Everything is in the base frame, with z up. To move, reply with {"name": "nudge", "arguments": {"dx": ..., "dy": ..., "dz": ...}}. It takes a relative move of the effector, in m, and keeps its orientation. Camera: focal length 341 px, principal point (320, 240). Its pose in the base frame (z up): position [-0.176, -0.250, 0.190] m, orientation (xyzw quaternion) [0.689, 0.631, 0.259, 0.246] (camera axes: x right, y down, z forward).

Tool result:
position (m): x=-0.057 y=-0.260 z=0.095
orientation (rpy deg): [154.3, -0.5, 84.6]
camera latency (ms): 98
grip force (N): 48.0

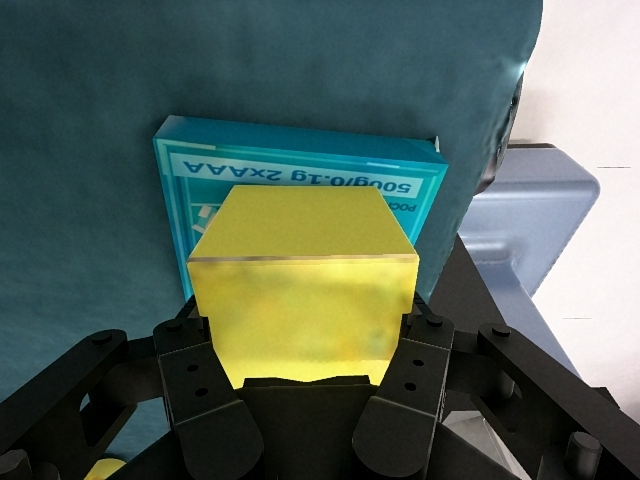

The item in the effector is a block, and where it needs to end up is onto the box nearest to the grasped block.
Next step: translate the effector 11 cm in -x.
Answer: {"name": "nudge", "arguments": {"dx": -0.110, "dy": 0.000, "dz": 0.000}}

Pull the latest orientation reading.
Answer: [154.3, -0.5, 84.6]
